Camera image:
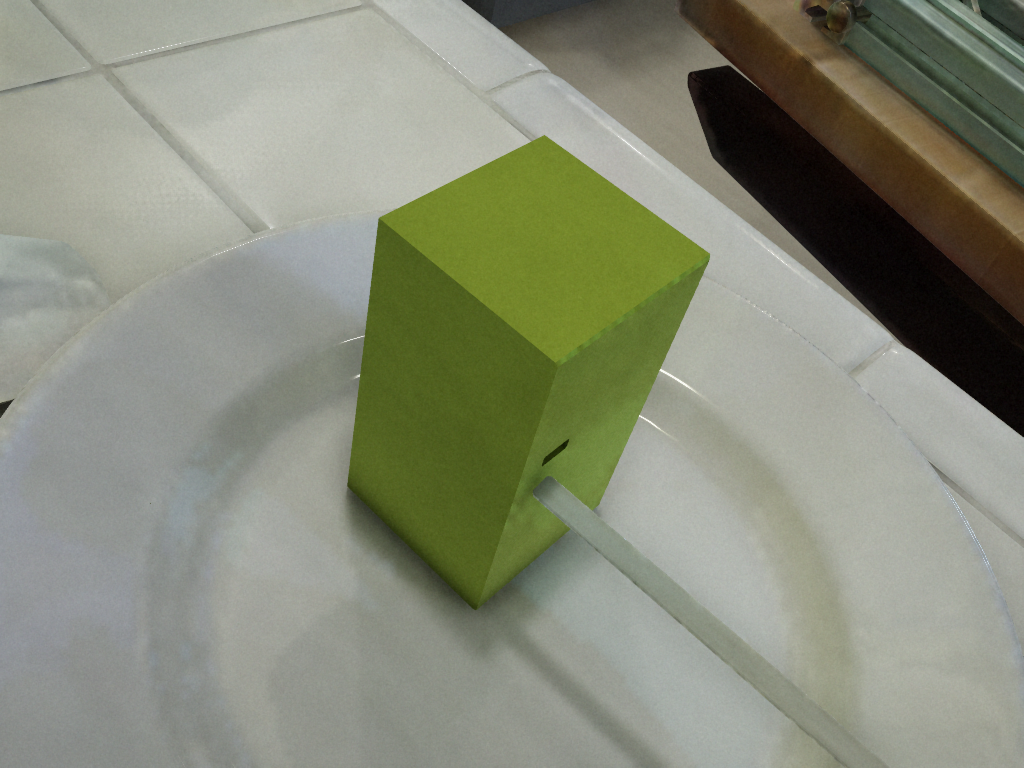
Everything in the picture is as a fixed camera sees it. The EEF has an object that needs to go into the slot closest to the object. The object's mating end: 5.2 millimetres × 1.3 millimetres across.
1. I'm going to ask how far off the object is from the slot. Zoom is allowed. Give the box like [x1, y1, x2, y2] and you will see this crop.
[460, 390, 680, 610]
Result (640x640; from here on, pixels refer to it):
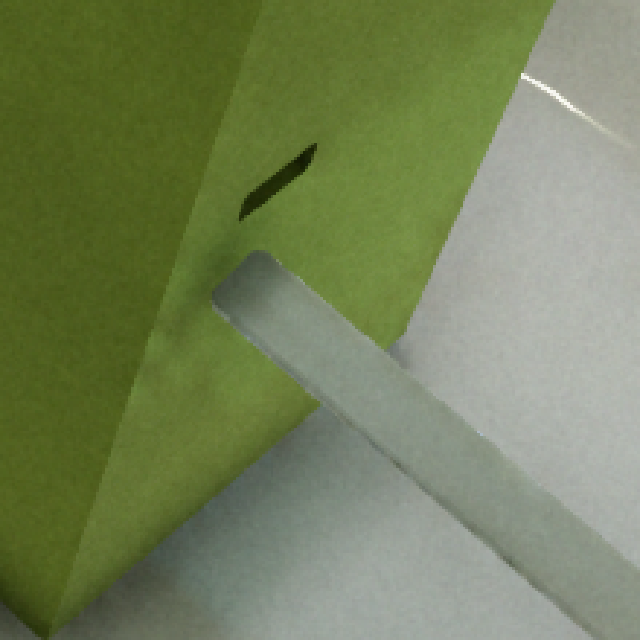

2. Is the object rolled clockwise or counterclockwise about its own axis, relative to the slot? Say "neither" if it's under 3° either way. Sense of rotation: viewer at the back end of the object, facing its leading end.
counterclockwise

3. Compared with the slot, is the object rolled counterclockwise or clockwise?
counterclockwise

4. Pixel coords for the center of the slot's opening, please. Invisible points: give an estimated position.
(278, 181)

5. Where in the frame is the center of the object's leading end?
(232, 274)

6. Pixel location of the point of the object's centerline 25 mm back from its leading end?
(547, 550)

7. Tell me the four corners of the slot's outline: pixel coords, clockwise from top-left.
(245, 196), (320, 138), (309, 167), (235, 225)

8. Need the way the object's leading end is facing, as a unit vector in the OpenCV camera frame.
[-0.72, -0.61, 0.33]

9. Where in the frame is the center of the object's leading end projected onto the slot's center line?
(293, 194)

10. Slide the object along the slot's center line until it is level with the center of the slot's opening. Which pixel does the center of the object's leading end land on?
(217, 260)

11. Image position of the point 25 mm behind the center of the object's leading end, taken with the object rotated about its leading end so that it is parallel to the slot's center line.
(545, 550)
